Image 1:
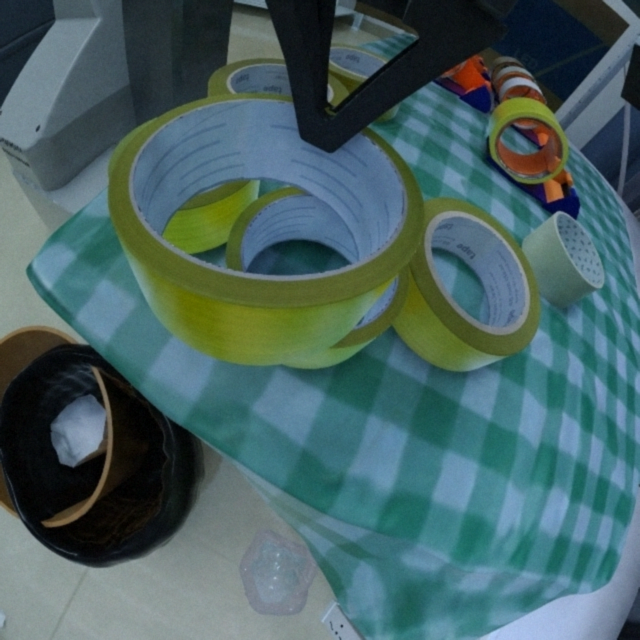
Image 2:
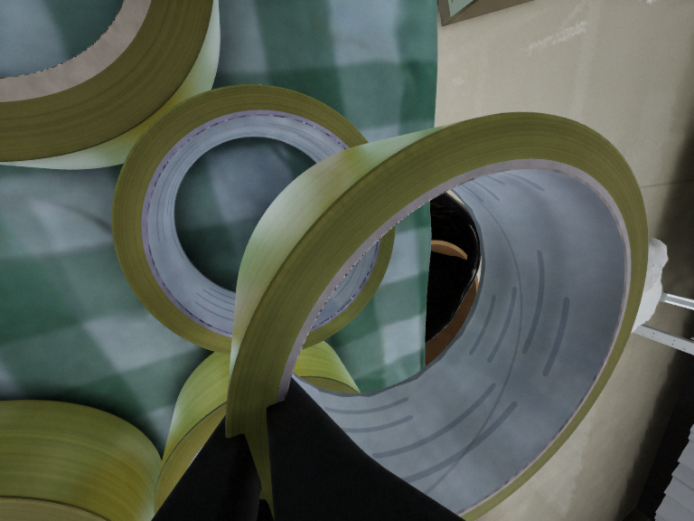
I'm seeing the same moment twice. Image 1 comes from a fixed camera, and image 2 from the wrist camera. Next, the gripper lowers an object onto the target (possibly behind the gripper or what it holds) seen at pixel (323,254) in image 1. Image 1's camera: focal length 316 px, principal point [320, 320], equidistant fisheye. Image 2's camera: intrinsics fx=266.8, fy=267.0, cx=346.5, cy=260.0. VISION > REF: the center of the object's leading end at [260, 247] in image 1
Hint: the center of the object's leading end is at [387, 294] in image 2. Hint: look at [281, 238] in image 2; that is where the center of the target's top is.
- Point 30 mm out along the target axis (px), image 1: [343, 213]
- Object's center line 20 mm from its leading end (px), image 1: [265, 209]
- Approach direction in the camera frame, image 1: [-0.24, 0.35, 0.90]
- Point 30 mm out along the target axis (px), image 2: [303, 261]
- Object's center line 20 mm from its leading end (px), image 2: [424, 326]
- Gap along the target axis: 21.2 mm
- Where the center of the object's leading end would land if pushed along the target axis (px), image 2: [359, 274]
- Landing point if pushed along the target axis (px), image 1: [256, 274]
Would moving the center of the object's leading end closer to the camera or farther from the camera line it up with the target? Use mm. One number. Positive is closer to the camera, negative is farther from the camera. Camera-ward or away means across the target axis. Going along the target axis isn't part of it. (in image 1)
-21.0
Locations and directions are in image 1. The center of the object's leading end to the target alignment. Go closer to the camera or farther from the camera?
Farther
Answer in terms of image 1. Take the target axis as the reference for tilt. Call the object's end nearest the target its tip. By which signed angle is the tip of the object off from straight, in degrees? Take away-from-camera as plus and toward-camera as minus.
-4°
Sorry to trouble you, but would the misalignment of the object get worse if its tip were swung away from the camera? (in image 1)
No
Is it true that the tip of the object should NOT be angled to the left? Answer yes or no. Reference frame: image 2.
no
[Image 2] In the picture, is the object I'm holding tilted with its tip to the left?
No
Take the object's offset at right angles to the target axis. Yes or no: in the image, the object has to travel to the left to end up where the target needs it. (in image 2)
Yes
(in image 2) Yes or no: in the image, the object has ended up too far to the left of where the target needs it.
No
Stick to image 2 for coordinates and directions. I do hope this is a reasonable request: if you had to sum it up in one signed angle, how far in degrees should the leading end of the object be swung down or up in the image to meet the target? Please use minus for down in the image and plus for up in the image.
-2°
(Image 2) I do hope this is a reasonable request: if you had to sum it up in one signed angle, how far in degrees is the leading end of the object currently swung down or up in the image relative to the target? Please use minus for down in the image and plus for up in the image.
+2°
